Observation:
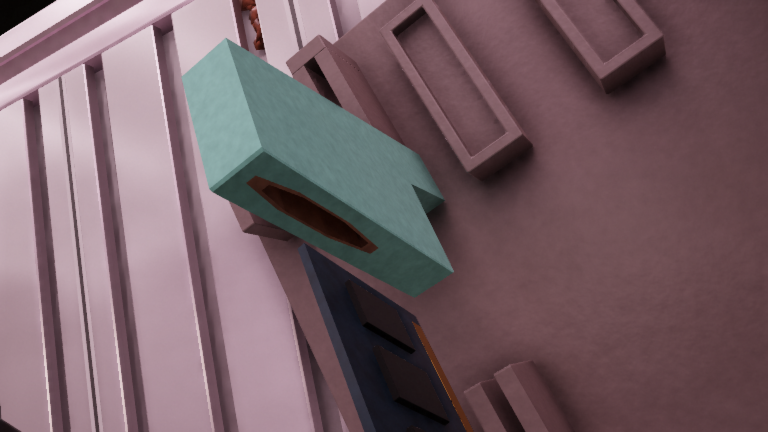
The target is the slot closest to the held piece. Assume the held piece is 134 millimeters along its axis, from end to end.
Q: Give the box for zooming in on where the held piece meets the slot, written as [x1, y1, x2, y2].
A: [90, 12, 510, 432]
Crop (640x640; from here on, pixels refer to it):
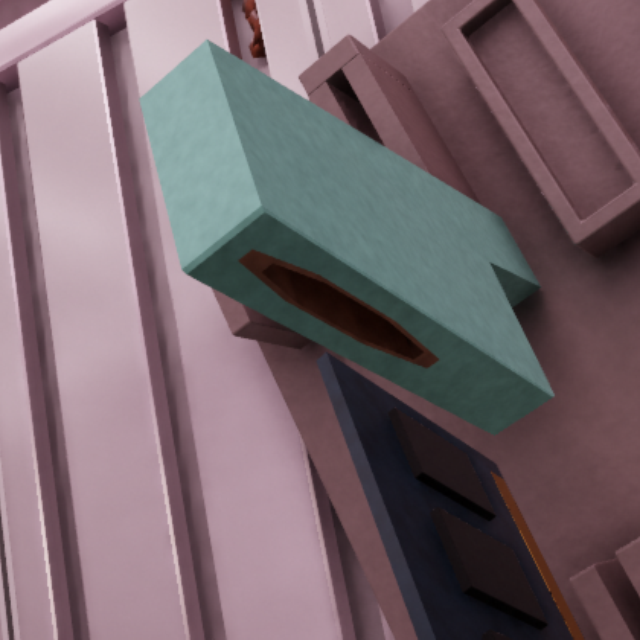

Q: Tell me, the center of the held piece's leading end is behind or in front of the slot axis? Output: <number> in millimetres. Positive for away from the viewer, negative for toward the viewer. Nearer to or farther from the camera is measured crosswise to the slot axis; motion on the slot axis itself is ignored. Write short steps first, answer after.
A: Leading end at [414, 416], slot at [350, 315]
Gap along the axis ≈ 20.4 mm
Pushed straight in, it lands at [360, 276]
Its miss has a component of 33.6 px toward the viewer
Scale that way ≈ 5.02 px/mm
Offset = 33.6 / 5.02 = 6.7 mm
=> -6.7

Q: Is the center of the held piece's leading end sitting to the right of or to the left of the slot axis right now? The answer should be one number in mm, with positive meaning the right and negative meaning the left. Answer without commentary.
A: 2.8

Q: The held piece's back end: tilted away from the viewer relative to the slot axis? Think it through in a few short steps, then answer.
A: If it were straight, the held piece would be seen about 60° from end-on
It's seen about 49° from end-on
Its back end leans 60 - 49 = 11° toward the viewer, so its leading end points away from the viewer
=> No

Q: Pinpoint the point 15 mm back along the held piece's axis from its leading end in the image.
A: [462, 523]

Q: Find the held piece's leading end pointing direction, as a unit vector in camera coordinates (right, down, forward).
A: [-0.34, -0.62, 0.71]

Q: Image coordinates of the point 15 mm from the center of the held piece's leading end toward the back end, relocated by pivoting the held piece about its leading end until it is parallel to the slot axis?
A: [461, 539]

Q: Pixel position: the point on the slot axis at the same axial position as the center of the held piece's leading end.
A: [400, 453]
